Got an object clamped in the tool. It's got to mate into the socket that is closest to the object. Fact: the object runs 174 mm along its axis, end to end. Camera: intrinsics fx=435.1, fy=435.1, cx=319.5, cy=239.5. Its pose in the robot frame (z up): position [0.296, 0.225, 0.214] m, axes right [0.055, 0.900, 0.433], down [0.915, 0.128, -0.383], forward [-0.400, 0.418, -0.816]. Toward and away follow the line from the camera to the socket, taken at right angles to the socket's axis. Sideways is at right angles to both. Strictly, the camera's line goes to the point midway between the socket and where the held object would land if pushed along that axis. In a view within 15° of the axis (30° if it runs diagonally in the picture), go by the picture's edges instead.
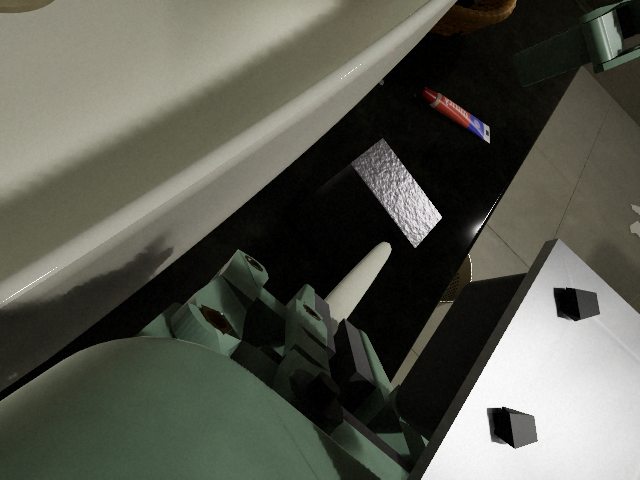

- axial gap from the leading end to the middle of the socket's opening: 8.9 mm
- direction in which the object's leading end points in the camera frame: [0.60, -0.65, 0.47]

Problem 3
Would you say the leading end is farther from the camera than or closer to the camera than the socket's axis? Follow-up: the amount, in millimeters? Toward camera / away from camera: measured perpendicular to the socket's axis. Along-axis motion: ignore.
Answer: 5.6 mm closer

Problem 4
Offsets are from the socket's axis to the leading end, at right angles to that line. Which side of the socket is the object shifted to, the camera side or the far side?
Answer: The camera side, 5.6 mm.

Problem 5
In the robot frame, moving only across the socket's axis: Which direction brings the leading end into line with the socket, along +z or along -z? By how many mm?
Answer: 5.7 mm -z
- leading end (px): [388, 243]

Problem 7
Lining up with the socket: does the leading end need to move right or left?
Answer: left

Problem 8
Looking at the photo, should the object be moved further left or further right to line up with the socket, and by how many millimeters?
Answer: Further left, 1.2 mm

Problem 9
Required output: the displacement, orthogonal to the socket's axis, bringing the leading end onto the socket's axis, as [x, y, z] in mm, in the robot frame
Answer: [-0.2, -0.2, -5.7]

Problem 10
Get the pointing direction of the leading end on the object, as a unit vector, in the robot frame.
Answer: [-0.75, 0.65, 0.13]

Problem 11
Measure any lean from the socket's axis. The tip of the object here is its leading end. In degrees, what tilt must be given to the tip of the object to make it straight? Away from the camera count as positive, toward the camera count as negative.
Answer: +8°

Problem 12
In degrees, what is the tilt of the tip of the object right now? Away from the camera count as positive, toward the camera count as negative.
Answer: -8°
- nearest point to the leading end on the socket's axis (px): [381, 247]

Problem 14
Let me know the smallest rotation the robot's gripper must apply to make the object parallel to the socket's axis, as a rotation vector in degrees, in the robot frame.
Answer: [-5, -5, -5]
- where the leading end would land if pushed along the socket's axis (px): [398, 233]
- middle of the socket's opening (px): [391, 237]
